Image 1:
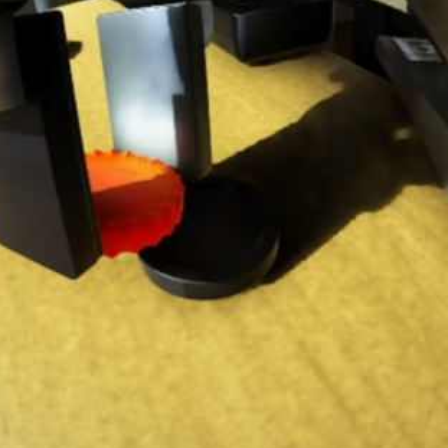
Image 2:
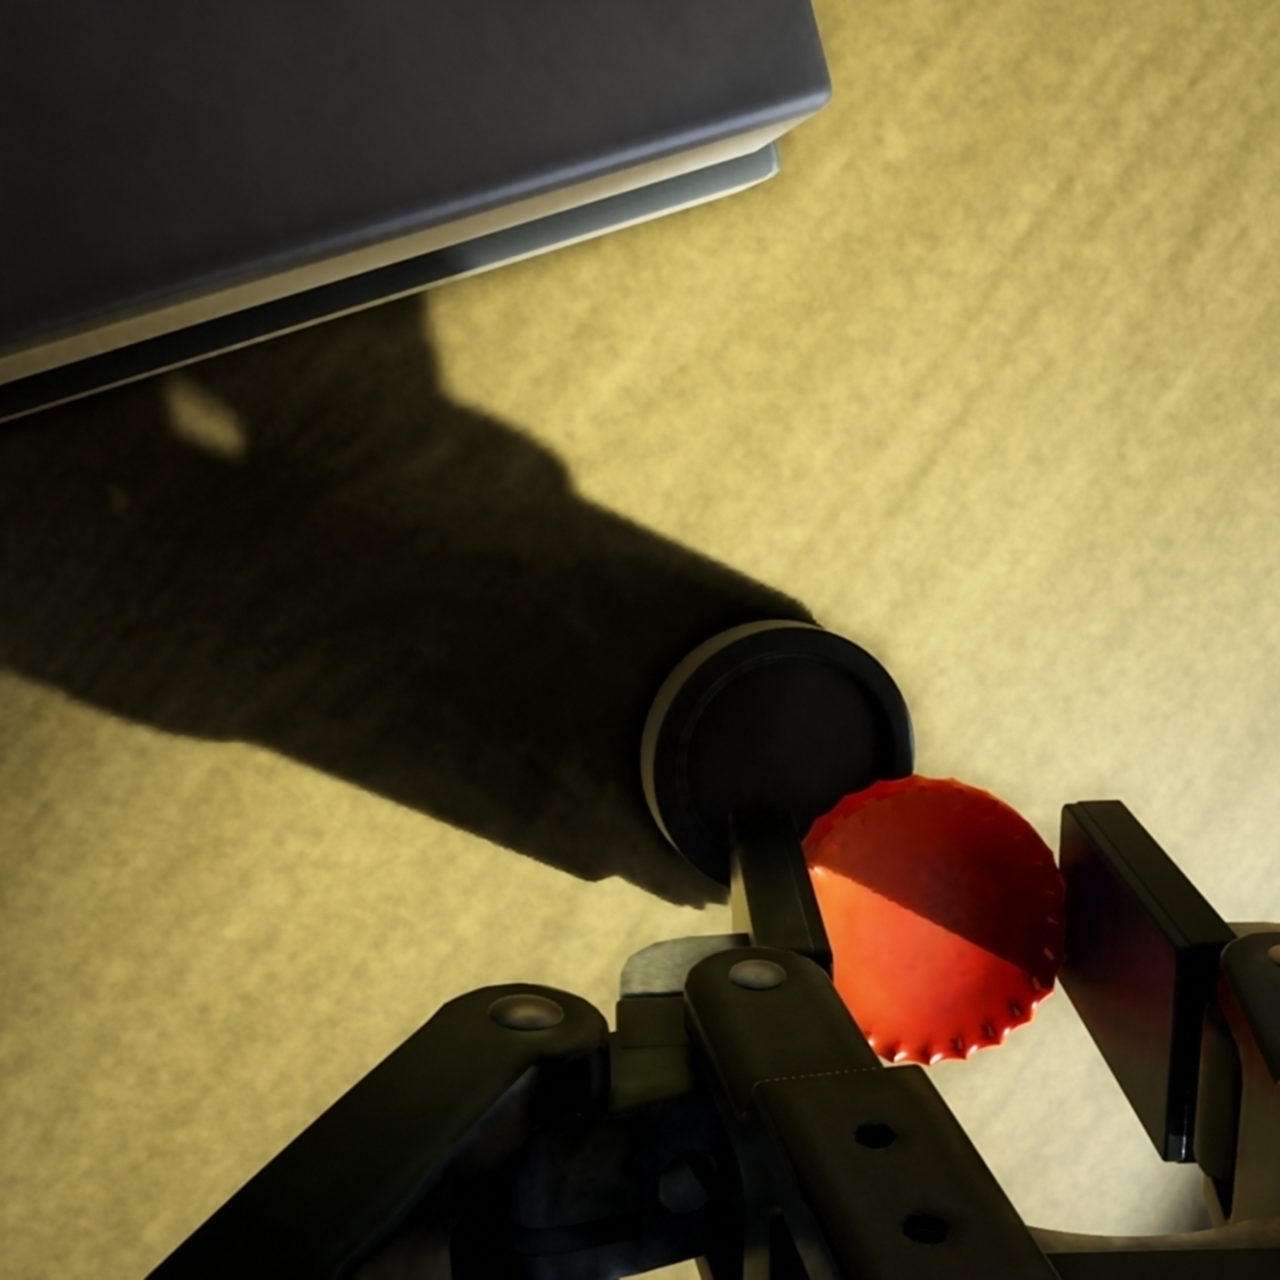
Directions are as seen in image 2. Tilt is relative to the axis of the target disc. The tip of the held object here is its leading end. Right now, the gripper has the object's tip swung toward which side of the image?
Right
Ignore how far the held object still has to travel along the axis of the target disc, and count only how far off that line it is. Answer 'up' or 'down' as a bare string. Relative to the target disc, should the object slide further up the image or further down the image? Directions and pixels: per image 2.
up
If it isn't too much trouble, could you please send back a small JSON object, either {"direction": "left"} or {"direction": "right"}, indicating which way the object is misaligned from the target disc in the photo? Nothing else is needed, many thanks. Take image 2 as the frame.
{"direction": "right"}
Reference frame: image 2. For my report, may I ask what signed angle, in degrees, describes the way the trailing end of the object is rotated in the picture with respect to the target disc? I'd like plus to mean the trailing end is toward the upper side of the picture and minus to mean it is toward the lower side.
+2°
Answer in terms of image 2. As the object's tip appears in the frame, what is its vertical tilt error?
Tip tilted down
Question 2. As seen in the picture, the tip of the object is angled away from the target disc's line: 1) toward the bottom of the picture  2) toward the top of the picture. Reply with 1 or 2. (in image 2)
1
